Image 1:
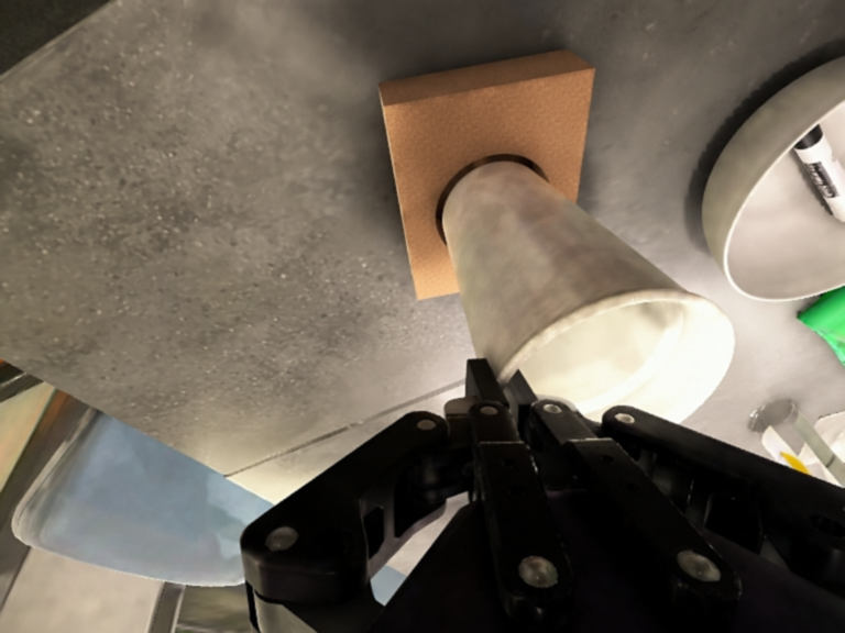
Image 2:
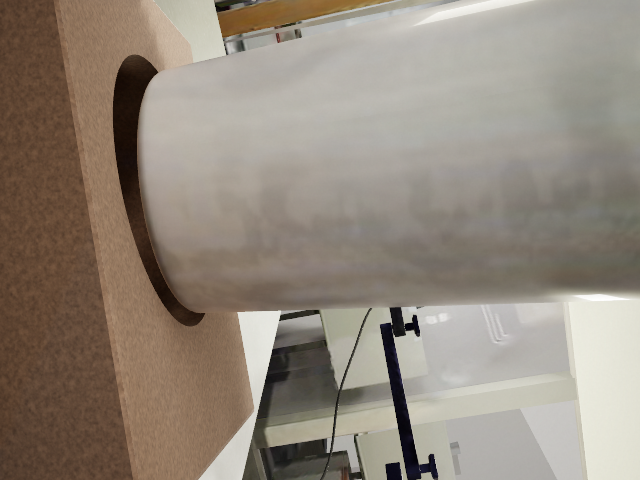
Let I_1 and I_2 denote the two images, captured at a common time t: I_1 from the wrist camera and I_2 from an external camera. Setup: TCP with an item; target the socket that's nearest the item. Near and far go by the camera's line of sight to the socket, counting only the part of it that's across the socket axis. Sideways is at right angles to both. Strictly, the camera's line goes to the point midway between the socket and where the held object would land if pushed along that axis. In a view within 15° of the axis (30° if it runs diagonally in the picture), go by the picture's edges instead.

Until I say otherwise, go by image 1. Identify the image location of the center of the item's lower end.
(493, 212)
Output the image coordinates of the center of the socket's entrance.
(493, 211)
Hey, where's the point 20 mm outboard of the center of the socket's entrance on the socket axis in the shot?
(502, 229)
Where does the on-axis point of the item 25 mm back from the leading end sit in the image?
(506, 232)
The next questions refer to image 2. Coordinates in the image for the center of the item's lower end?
(181, 193)
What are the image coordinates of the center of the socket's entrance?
(171, 192)
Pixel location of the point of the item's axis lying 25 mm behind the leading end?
(271, 182)
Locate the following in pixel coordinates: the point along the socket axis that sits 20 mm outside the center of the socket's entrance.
(242, 178)
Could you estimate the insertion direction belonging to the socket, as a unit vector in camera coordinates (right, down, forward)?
[-0.98, 0.18, 0.08]
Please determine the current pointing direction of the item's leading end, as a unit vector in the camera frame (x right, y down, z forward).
[-0.99, 0.12, 0.11]
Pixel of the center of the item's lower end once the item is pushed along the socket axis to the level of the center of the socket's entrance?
(172, 195)
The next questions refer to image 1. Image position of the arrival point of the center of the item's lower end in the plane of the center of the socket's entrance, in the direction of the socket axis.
(492, 210)
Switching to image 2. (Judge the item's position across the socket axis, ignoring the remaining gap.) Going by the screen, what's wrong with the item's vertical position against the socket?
It's low
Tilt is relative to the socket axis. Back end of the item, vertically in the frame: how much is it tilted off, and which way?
4°, down
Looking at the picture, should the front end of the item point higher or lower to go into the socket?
lower
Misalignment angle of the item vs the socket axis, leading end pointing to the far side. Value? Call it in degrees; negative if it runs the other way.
2
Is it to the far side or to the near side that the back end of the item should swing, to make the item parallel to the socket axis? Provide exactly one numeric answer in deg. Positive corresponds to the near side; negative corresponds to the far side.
-2
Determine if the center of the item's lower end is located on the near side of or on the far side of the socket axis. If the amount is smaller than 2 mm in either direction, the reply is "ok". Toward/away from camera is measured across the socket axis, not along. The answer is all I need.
ok
